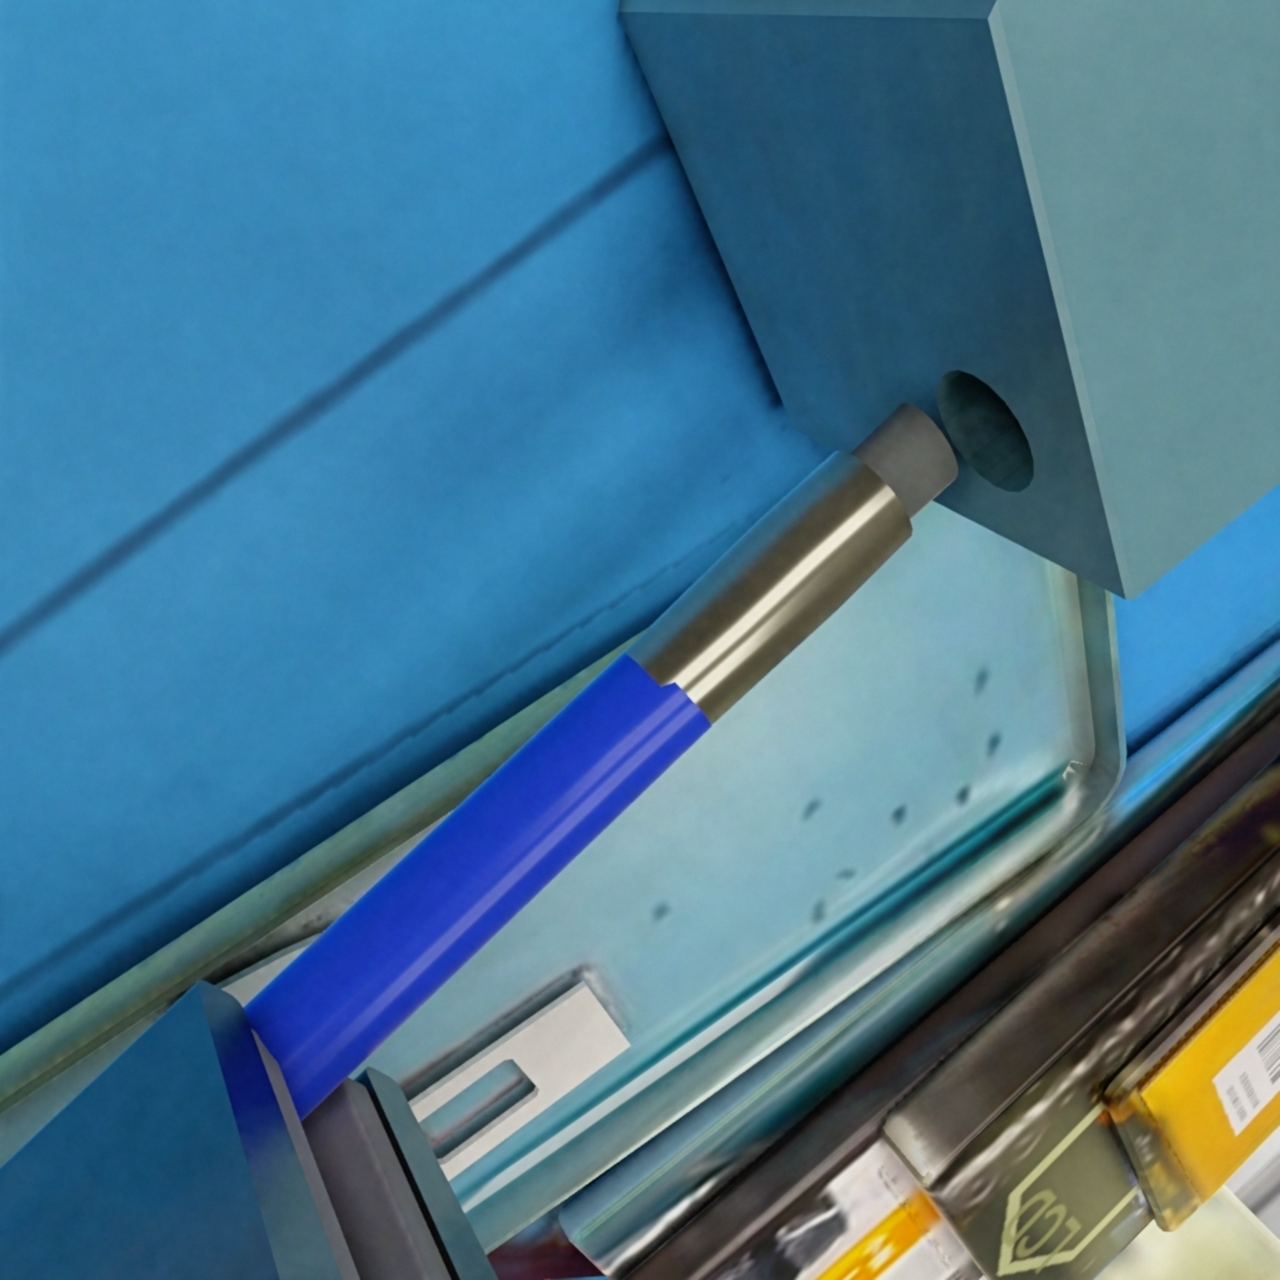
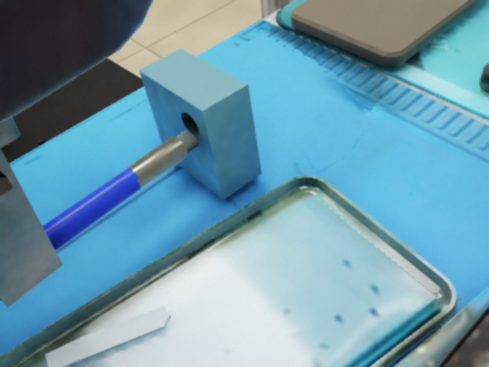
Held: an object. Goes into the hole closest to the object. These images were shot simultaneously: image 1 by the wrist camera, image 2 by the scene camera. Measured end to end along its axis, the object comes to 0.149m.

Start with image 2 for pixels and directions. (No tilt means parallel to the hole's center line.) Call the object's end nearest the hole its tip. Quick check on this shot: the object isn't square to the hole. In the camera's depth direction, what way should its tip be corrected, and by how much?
Toward the camera, 6°

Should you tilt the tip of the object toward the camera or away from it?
toward

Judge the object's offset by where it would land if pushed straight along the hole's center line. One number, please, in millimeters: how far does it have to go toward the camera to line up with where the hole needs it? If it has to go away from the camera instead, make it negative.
+2.0 mm

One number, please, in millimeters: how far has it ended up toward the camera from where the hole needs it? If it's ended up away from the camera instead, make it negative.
-2.0 mm

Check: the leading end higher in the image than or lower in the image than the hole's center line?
Lower

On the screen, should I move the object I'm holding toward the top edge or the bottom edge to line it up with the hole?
top

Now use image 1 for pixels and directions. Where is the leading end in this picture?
[927, 442]

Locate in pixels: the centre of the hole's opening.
[983, 432]

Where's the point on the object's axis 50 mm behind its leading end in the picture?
[444, 900]

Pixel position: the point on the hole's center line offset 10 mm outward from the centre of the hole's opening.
[878, 512]

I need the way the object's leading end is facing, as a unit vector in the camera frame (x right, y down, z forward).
[0.73, -0.68, 0.08]

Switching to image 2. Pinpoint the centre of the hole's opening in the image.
[190, 124]

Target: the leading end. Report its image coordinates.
[191, 138]

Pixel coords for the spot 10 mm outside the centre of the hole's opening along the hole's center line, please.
[168, 137]

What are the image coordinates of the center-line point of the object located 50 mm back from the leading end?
[78, 217]

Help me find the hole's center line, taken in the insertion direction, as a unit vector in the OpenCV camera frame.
[0.76, -0.52, 0.40]

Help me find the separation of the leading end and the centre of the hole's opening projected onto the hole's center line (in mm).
1.8 mm

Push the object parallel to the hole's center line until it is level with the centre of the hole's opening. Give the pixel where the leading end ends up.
[194, 136]

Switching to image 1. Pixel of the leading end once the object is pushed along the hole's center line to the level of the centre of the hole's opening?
[946, 428]
